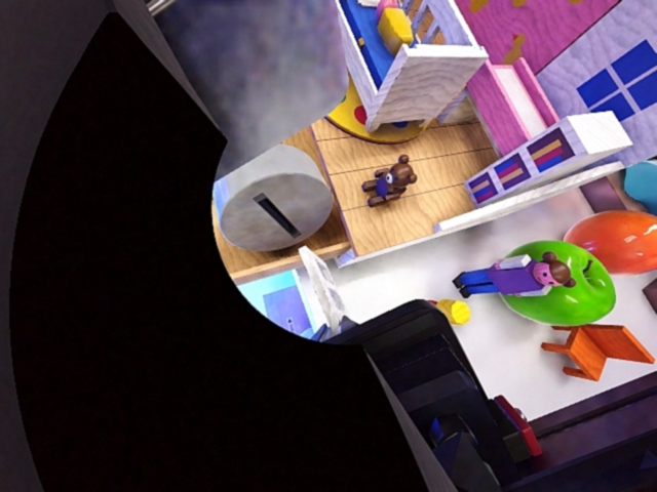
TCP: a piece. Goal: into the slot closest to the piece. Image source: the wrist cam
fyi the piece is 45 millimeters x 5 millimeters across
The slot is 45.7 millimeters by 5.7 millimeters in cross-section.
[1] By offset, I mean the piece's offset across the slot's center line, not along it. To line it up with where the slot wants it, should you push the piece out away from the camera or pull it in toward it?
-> Pull in

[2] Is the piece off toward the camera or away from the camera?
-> away from the camera

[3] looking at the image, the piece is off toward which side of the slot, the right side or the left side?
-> the right side

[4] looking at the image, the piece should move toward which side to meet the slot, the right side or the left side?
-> the left side

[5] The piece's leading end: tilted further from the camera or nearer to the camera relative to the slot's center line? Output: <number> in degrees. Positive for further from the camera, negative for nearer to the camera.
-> -5

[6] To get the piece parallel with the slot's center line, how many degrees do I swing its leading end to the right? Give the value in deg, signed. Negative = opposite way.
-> 1

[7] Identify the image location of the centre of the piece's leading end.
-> x=313, y=257

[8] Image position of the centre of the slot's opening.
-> x=281, y=219

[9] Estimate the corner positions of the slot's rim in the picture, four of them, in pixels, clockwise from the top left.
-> x=257, y=202, x=266, y=197, x=298, y=232, x=292, y=235

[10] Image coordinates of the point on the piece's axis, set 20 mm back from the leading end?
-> x=325, y=283

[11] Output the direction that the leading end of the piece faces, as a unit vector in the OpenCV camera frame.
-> [-0.40, -0.83, 0.38]

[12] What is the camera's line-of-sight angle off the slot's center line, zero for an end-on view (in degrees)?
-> 52°

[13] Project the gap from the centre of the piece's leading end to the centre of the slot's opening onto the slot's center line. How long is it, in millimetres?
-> 25.5 mm

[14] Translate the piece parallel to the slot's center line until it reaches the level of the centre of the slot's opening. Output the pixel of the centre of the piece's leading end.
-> x=301, y=227

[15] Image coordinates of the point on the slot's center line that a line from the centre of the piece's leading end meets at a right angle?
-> x=293, y=251

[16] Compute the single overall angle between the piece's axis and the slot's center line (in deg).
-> 5°
